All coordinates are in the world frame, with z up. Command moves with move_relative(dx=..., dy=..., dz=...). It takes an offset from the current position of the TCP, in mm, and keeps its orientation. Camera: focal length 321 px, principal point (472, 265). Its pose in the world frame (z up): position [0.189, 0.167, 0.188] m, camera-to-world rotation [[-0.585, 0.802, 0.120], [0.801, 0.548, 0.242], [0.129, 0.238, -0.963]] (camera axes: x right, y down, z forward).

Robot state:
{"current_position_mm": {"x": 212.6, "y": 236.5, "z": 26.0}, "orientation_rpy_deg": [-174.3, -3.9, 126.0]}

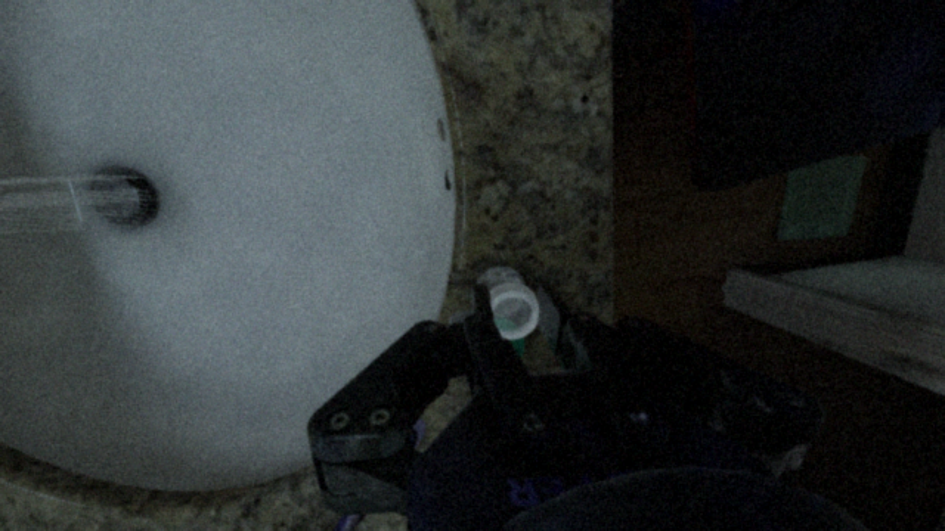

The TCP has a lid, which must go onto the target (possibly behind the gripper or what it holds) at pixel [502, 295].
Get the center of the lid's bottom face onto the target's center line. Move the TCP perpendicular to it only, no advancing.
move_relative(dx=-2.4, dy=-4.8, dz=0.0)

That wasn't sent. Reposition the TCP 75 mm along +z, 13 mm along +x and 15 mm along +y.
move_relative(dx=13.0, dy=15.0, dz=75.0)
